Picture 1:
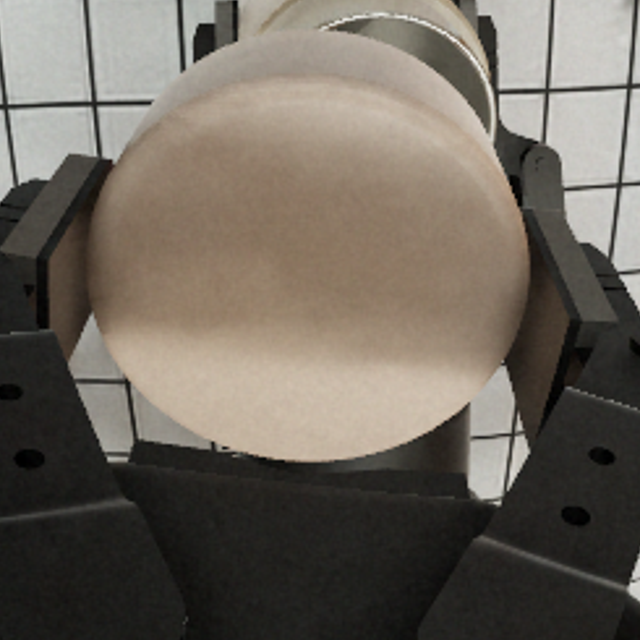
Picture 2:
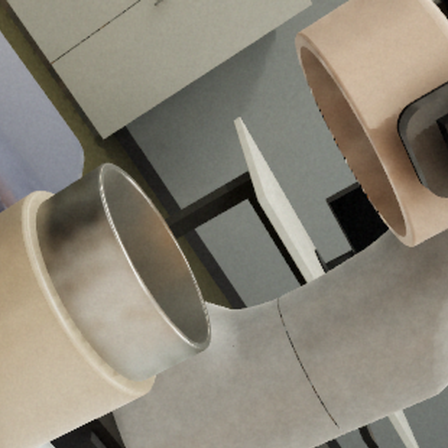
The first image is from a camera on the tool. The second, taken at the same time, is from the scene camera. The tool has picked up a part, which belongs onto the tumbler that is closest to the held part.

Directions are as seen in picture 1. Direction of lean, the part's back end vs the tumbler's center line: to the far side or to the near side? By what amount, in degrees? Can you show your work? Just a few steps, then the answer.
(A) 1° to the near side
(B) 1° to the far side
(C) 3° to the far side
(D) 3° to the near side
Leading end at (310, 216)
20 mm back along its center line: (306, 275)
If it were straight, that would be at (318, 278)
The difference has a component of 5.3 px to the near side
At about 5.87 px/mm, that's 5.3 / 5.87 = 0.9 mm
Its back end leans asin(0.9 / 20) = 3° that way, so its leading end points to the far side
Answer: D
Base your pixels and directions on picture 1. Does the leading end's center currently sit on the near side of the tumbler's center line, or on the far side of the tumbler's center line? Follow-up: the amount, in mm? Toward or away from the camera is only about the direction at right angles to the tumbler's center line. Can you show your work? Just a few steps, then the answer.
Picture 1: leading end at (310, 216), tumbler at (375, 132)
Picture 2: leading end at (352, 143), tumbler at (159, 254)
Let g be the gap along the axis, d the offset away from picture 1's camera, and s the offset to the right in picture 1
s ≈ -15.8 mm
In picture 1 it looks 9.8 mm out along the axis: 0.39 g + 0.91 d + 0.09 s = 9.8
In picture 2 it looks 58.9 mm out along the axis: 0.97 g - 0.15 d - 0.19 s = 58.9
Solving: g = 55.8 mm, d = -11.6 mm
Answer: Near side, 11.6 mm
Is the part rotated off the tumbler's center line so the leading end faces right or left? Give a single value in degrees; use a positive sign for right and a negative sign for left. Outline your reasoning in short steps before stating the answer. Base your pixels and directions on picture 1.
Leading end at (310, 216)
20 mm back along its center line: (306, 275)
If it were straight, that would be at (318, 278)
The difference has a component of 11.1 px left
At about 6.88 px/mm, that's 11.1 / 6.88 = 1.6 mm
Its back end leans asin(1.6 / 20) = 5° that way, so its leading end points right
Answer: 5
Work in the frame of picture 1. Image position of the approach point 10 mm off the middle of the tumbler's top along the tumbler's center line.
(381, 149)
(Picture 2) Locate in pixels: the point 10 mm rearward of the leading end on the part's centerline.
(387, 123)
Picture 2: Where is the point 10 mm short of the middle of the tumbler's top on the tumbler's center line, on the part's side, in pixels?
(192, 236)
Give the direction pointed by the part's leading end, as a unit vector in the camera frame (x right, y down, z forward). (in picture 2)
[-0.84, 0.47, 0.26]
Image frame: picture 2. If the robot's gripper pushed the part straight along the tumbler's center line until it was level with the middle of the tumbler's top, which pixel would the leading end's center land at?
(172, 245)
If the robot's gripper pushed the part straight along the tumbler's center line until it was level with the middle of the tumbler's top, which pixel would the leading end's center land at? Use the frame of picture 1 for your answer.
(295, 100)
